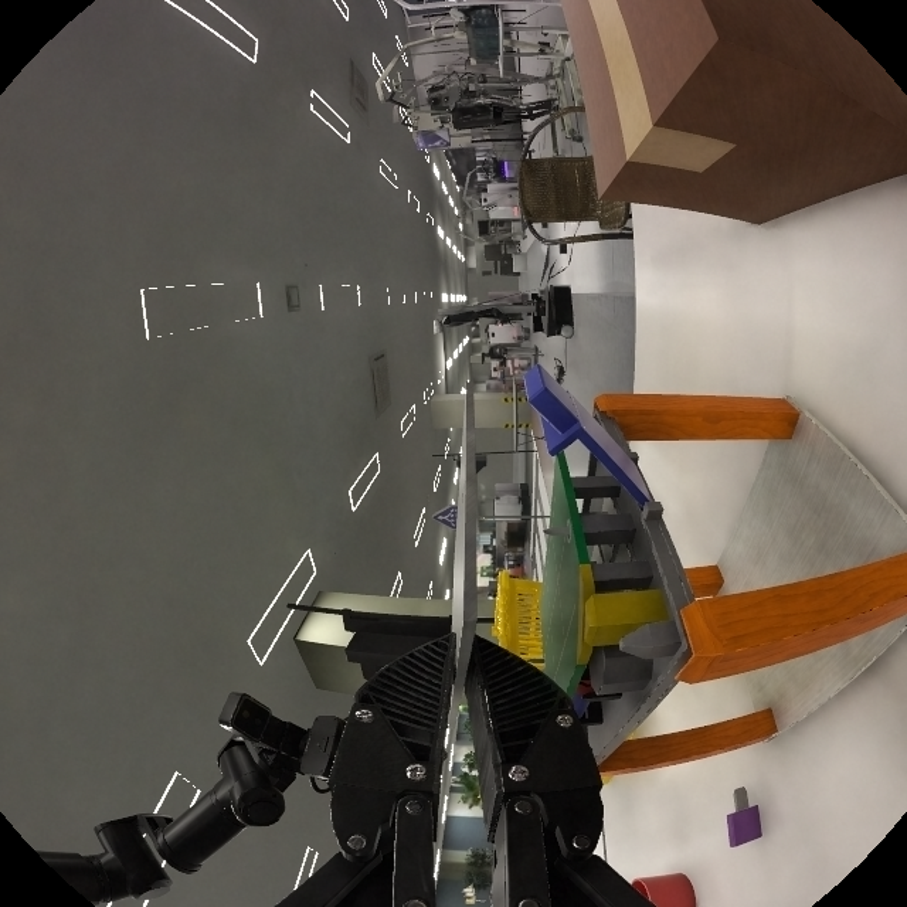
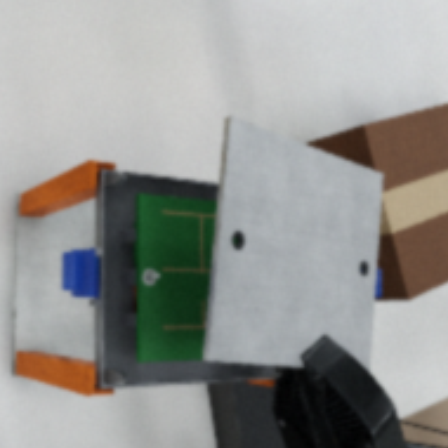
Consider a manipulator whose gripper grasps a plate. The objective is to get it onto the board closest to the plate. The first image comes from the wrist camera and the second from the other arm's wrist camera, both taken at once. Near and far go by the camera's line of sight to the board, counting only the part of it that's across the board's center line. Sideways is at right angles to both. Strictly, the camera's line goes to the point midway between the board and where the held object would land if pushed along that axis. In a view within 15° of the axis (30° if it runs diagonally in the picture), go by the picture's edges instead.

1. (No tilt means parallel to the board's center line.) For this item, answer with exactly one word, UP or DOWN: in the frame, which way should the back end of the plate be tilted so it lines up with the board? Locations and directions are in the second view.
UP

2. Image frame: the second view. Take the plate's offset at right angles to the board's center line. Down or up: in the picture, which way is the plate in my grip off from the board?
up

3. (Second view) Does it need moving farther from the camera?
No.

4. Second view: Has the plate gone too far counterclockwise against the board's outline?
No

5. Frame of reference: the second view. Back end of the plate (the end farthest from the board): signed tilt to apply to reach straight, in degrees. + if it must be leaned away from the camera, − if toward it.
-7°

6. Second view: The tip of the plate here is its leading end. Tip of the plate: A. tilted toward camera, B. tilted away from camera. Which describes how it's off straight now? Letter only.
A
